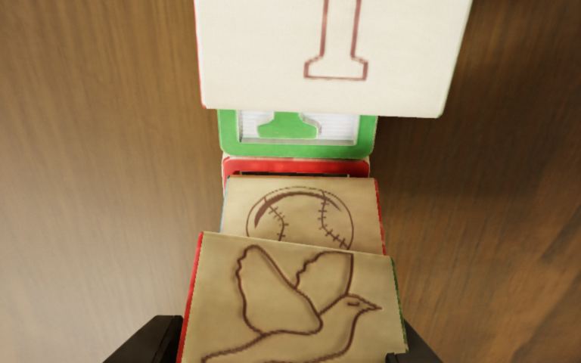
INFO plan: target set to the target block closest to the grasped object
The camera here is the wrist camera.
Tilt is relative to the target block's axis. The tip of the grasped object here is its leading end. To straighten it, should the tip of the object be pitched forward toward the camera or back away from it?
The tip should be pitched forward toward the camera.
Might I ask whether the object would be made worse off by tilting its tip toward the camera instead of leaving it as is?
No
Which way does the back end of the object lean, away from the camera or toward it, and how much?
Toward the camera, 5 degrees.
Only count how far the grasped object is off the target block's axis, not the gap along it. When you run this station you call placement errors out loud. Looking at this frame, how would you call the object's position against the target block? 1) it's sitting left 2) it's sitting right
1
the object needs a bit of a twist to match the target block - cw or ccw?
ccw
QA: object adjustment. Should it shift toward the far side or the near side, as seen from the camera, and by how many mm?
Near side, 20 mm
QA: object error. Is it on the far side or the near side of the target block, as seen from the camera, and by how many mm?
Far side, 20 mm
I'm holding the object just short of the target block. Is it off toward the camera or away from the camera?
It's off away from the camera.
